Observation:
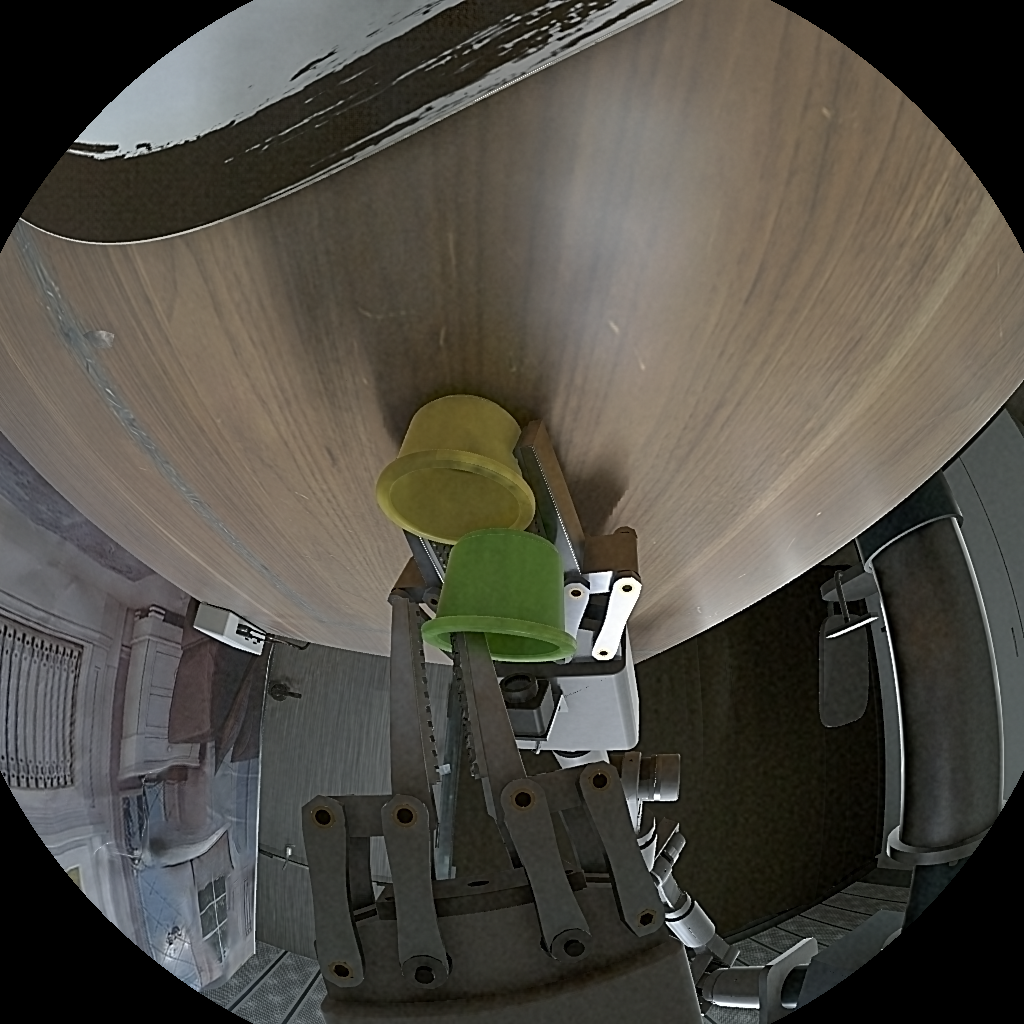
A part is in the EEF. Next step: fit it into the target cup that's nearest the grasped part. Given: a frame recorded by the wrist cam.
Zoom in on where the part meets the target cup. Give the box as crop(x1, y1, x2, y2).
crop(310, 280, 720, 690)
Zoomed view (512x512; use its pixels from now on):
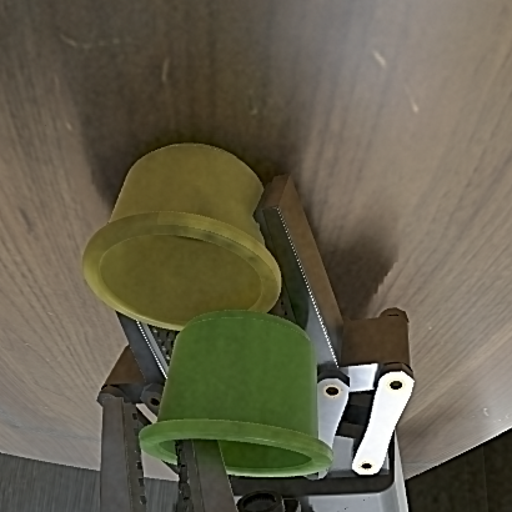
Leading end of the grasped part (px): (246, 340)
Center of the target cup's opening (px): (179, 287)
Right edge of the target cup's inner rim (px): (262, 296)
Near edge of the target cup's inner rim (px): (179, 236)
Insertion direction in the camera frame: [0.06, -0.85, 0.52]
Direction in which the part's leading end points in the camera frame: [0.09, -0.85, 0.52]

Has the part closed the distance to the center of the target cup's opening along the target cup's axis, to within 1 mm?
No
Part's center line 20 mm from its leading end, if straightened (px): (241, 407)
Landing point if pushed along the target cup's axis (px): (248, 314)
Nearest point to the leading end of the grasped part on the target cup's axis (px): (175, 314)

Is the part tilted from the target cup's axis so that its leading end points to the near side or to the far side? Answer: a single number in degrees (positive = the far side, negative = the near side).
0

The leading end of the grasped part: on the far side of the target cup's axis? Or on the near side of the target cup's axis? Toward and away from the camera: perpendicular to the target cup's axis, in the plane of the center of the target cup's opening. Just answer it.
Far side

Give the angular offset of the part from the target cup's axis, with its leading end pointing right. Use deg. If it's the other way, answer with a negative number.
1
